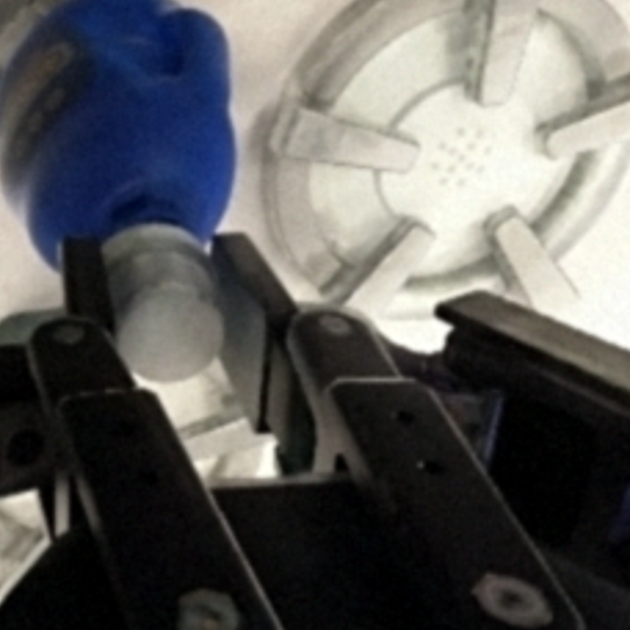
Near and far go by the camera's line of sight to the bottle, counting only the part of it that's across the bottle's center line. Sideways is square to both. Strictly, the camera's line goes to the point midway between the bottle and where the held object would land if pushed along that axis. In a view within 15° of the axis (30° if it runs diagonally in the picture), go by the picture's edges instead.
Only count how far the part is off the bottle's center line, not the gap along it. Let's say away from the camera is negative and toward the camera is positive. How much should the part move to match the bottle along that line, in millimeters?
-3.8 mm
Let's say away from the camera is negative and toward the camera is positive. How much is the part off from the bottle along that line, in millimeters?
+3.8 mm
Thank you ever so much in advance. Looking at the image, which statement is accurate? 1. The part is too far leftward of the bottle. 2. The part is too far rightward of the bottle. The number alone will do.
1
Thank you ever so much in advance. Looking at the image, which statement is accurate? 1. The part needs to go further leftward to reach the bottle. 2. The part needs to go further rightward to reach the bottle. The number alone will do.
2
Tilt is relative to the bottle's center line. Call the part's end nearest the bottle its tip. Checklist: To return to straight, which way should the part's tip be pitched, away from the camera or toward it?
The tip should be pitched 6° toward the camera.
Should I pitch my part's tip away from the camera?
No.
